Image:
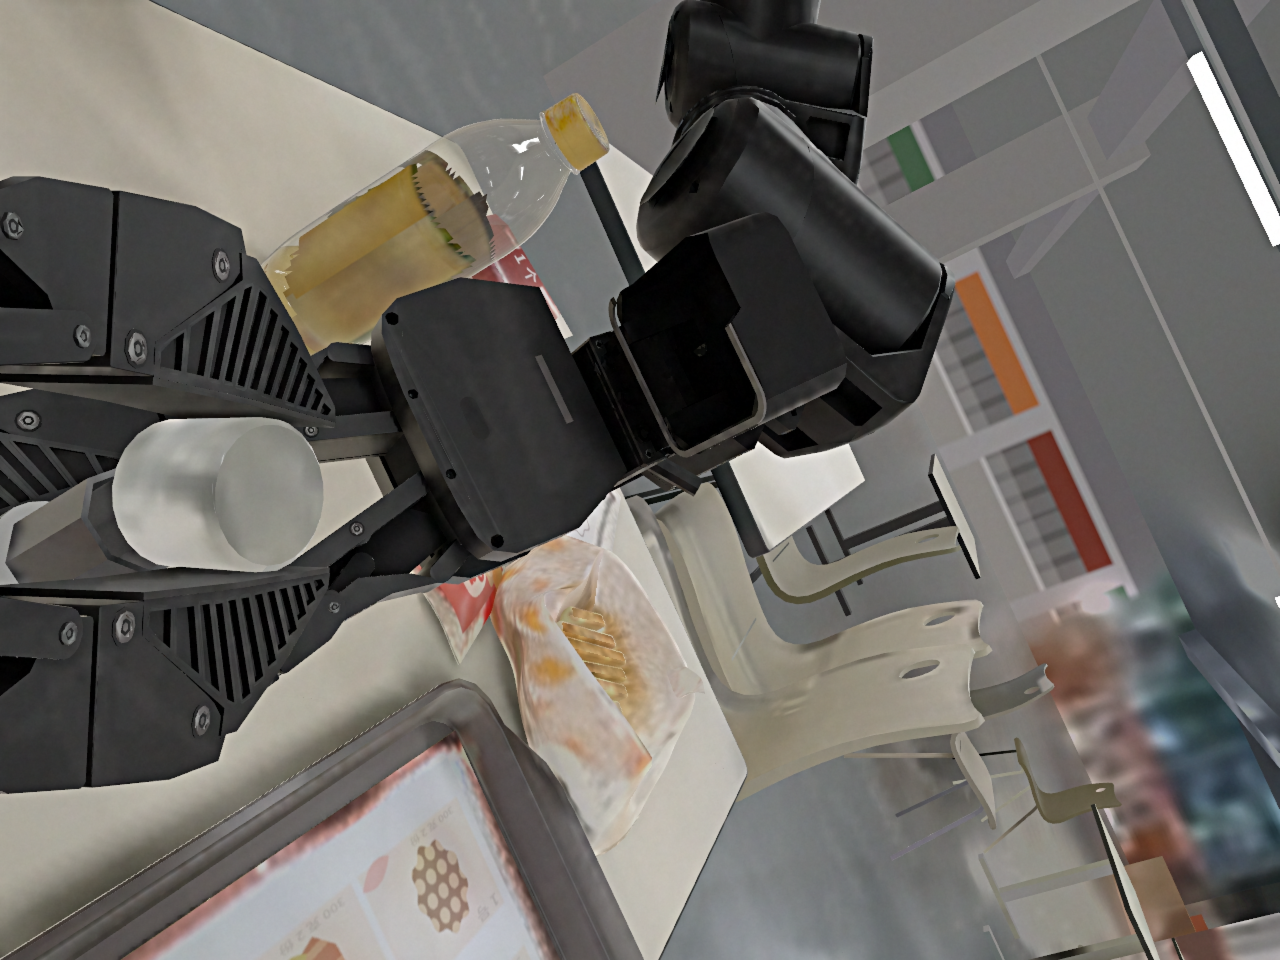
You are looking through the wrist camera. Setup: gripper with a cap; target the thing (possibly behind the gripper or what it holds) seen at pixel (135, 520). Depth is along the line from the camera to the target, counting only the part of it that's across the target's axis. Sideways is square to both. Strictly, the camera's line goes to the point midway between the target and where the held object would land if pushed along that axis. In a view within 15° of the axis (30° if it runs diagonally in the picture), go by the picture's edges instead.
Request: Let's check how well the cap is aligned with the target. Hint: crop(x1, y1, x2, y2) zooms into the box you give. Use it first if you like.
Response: crop(50, 380, 340, 670)
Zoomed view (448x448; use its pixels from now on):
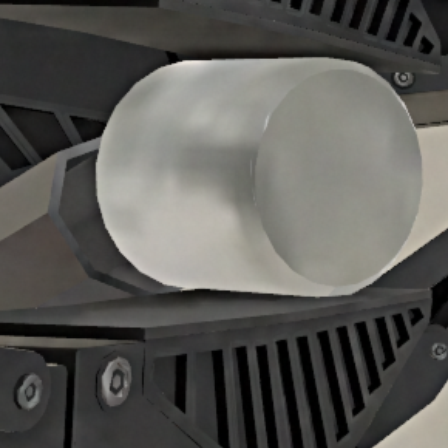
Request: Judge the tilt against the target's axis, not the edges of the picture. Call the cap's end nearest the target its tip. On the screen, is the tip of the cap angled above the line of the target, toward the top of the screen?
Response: Yes
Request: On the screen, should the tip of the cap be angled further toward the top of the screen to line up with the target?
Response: No
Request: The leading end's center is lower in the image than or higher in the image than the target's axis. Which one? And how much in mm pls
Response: 0 mm
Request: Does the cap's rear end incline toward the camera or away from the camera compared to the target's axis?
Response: Toward
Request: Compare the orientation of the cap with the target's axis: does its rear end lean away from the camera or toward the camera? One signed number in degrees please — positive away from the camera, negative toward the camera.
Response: -15.1
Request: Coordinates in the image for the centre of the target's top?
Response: (132, 217)
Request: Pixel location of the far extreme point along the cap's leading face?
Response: (287, 135)
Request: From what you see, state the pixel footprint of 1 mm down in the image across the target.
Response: 7.6
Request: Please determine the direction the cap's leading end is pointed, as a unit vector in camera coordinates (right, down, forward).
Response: [-0.90, -0.01, 0.43]
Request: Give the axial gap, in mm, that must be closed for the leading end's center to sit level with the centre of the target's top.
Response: 13 mm
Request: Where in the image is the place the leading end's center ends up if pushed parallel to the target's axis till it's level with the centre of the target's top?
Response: (131, 215)
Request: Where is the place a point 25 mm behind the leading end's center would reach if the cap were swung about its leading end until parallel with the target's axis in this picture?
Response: (338, 93)
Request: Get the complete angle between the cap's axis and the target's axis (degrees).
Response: 25.8°
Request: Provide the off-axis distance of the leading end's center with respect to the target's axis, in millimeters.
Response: 0 mm
